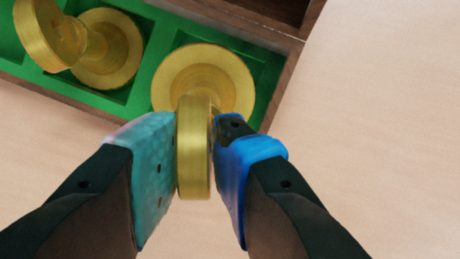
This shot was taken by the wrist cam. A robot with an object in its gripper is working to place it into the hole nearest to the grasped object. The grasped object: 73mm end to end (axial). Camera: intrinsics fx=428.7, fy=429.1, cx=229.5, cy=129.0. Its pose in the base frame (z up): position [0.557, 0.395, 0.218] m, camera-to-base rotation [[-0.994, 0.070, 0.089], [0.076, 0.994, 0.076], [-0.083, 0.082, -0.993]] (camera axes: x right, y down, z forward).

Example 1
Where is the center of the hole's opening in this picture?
(204, 88)
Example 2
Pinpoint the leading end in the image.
(203, 92)
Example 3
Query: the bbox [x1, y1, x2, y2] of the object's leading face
[153, 41, 254, 139]
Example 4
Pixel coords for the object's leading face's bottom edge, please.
(204, 140)
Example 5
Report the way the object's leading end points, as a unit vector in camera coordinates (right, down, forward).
[-0.02, -0.33, 0.95]
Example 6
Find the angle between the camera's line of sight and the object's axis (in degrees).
14.3
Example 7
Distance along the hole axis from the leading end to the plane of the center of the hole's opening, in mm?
Hard to tell from nearly end-on: probably 15 to 36 mm. A look from the side would settle it.
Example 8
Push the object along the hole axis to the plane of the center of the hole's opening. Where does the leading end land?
(212, 92)
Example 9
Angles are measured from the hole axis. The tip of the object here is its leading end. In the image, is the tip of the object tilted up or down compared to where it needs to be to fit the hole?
up
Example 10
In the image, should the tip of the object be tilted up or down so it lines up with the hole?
down
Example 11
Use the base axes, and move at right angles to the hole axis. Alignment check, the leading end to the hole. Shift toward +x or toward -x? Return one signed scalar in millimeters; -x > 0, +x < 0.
-3.5
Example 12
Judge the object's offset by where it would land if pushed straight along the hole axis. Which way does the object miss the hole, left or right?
right
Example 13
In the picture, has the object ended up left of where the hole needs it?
No
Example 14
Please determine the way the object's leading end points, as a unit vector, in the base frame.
[0.08, -0.25, -0.96]
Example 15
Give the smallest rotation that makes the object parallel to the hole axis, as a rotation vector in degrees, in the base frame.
[15, 5, 0]
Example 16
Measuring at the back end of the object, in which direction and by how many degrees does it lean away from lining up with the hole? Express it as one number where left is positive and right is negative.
-5.8°
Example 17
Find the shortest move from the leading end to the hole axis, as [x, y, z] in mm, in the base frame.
[3.5, -2.0, 0.0]
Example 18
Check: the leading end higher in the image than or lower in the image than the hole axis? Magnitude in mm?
1.8 mm lower
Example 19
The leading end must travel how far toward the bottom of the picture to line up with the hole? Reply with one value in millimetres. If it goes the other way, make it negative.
-1.8
